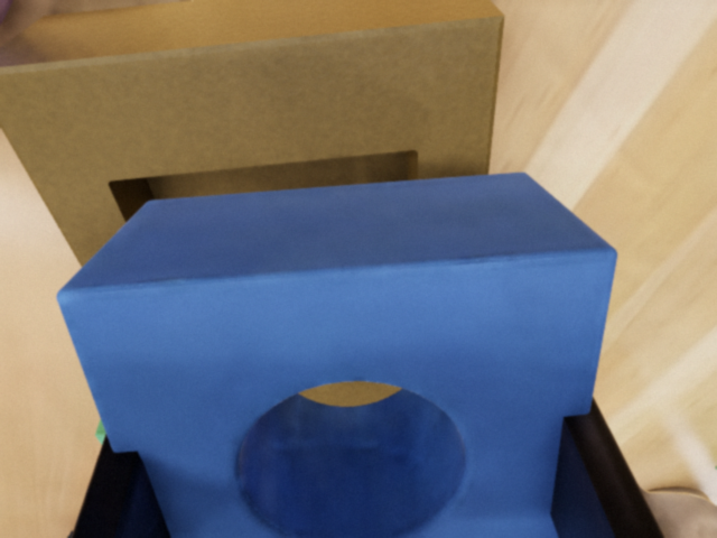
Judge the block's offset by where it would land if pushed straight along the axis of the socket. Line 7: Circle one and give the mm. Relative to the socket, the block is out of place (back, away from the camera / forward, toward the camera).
Forward, toward the camera, 11.4 mm
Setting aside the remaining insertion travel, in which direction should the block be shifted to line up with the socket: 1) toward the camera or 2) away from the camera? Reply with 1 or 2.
2
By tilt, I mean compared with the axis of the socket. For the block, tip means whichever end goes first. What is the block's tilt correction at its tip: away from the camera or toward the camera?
The tip needs 14° toward the camera.
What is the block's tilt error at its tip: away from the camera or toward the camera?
The tip is off by 14° away from the camera.
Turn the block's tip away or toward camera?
toward
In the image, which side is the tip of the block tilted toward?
Right
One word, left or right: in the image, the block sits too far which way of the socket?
right
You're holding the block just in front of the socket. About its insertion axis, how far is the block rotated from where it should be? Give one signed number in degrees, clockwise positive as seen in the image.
+2°
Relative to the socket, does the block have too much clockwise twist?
Yes.
